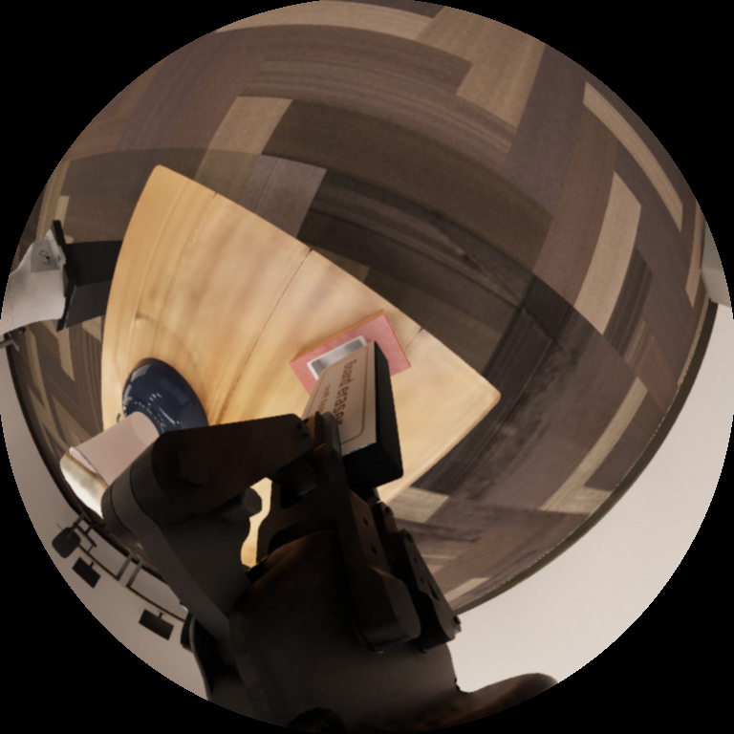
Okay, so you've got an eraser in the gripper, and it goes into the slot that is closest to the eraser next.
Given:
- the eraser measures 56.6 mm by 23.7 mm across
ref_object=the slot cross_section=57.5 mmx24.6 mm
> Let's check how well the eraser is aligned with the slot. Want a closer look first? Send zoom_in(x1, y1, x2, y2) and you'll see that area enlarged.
zoom_in(280, 280, 470, 470)
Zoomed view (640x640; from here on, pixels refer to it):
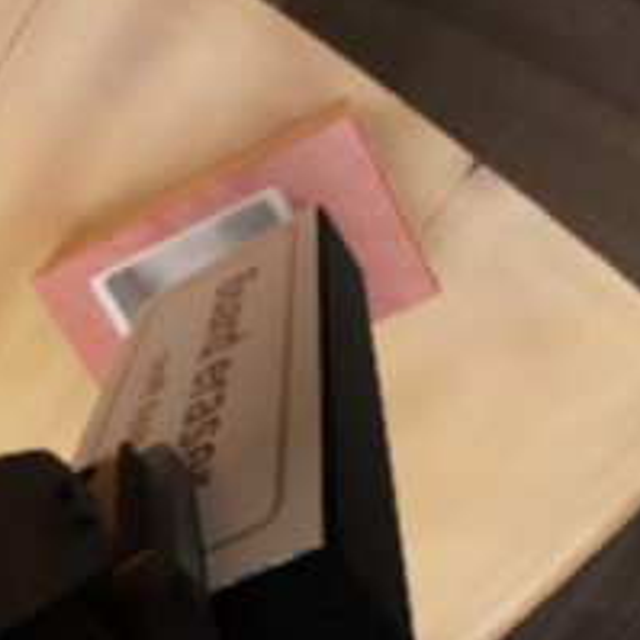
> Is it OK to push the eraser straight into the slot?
Not yet. Turn the eraser 4° clockwise, as seen from its back end. Shift the eraser 1.44 cm to the left and 1.16 cm further from the camera. Then slide it straight in.
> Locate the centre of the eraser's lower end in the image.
(250, 288)
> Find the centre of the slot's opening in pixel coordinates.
(201, 273)
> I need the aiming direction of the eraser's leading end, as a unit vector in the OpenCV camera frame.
[0.02, -0.38, 0.92]
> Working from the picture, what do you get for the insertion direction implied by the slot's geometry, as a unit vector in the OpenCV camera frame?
[0.02, -0.36, 0.93]
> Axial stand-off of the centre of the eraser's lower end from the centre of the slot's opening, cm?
Unclear from this far: about 1.60 to 4.30 cm. A closer look would settle it.
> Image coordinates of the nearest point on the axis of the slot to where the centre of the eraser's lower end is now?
(187, 312)
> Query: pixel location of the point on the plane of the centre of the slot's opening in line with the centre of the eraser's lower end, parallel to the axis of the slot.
(257, 251)
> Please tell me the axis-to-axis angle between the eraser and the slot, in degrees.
1
